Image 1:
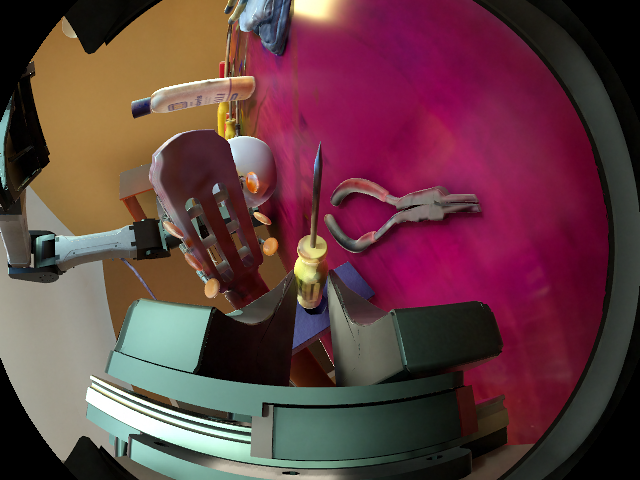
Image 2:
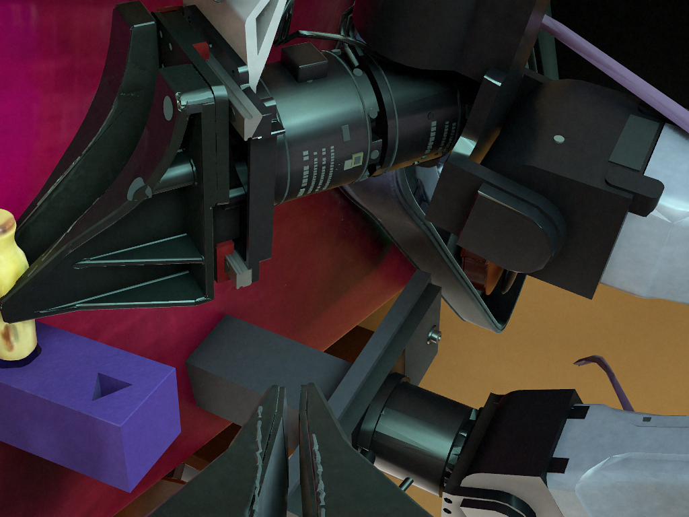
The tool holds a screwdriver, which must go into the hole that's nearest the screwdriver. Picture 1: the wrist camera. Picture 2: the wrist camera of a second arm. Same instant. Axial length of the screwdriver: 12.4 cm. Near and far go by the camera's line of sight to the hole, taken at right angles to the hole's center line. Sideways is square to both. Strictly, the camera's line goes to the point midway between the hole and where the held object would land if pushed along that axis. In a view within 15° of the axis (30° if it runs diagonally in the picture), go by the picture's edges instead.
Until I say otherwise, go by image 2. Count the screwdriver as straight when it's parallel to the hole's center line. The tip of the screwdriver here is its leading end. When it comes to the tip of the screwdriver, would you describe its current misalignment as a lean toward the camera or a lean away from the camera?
Away
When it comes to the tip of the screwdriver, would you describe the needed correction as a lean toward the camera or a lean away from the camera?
Toward
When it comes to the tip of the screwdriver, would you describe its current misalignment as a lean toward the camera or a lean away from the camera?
Away
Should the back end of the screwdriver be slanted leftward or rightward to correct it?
It should be slanted leftward.
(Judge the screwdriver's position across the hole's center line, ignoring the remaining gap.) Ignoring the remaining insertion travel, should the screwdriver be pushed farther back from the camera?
Yes.
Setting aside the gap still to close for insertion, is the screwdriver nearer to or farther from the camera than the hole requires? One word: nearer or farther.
nearer
